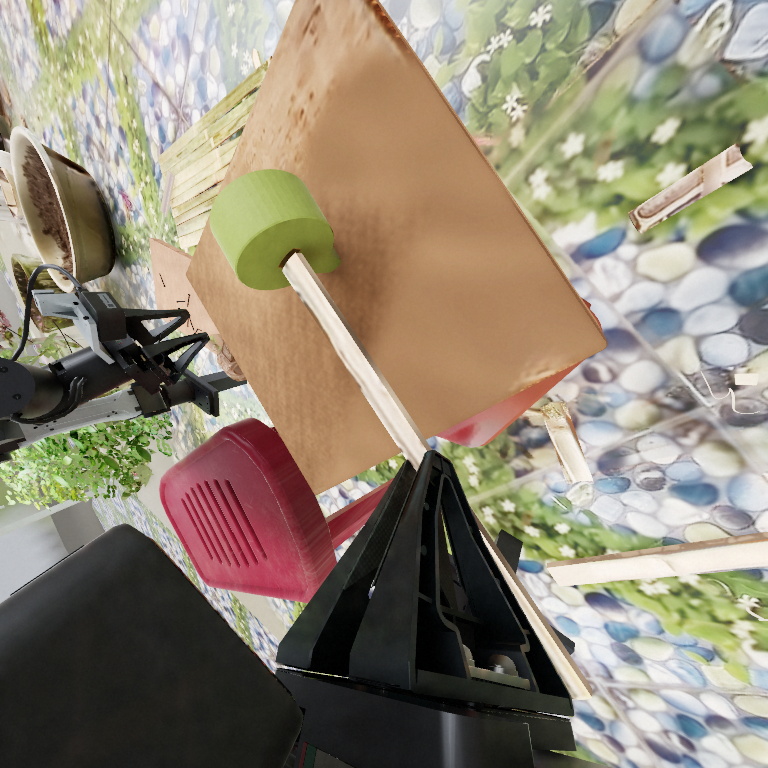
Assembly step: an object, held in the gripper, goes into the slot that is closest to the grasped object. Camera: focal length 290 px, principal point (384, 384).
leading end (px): (290, 262)
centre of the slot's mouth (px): (288, 258)
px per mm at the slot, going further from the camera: 1.2
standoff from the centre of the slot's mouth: 2.2 mm
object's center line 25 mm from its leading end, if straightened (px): (316, 305)
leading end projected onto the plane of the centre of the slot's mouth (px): (288, 258)
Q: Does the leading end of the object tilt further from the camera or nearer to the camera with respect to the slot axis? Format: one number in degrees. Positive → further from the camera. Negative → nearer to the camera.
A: 0
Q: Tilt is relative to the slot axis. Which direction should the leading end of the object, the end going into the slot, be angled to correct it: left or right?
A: right
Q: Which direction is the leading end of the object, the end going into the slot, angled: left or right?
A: left
